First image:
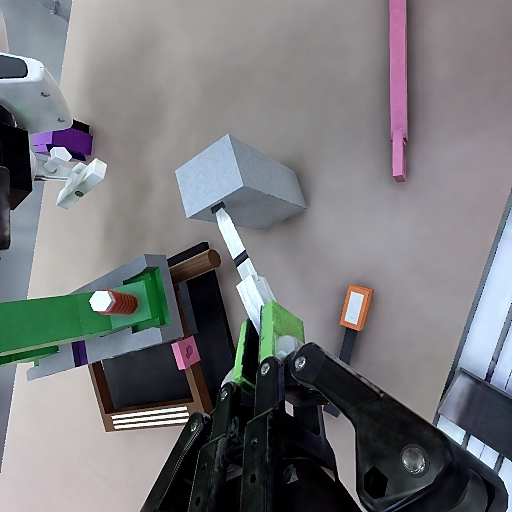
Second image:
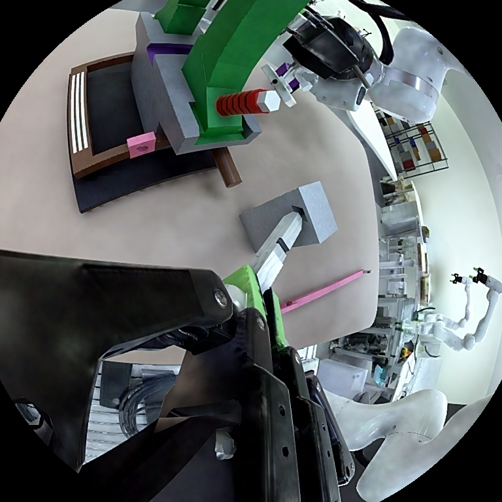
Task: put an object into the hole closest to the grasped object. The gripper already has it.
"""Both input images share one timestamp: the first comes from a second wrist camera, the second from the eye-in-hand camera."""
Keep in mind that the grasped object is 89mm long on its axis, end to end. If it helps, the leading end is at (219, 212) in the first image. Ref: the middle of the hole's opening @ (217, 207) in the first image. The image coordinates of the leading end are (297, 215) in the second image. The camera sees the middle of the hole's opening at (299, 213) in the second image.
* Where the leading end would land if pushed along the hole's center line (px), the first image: (218, 207)
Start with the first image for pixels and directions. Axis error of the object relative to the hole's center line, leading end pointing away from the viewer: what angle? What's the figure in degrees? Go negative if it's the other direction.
18
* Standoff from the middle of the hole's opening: 3.4 mm
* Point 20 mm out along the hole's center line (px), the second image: (284, 220)
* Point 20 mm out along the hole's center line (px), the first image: (225, 235)
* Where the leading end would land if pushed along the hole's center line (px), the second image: (299, 214)
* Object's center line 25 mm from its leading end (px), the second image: (286, 232)
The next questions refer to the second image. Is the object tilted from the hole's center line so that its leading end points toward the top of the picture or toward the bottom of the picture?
Up
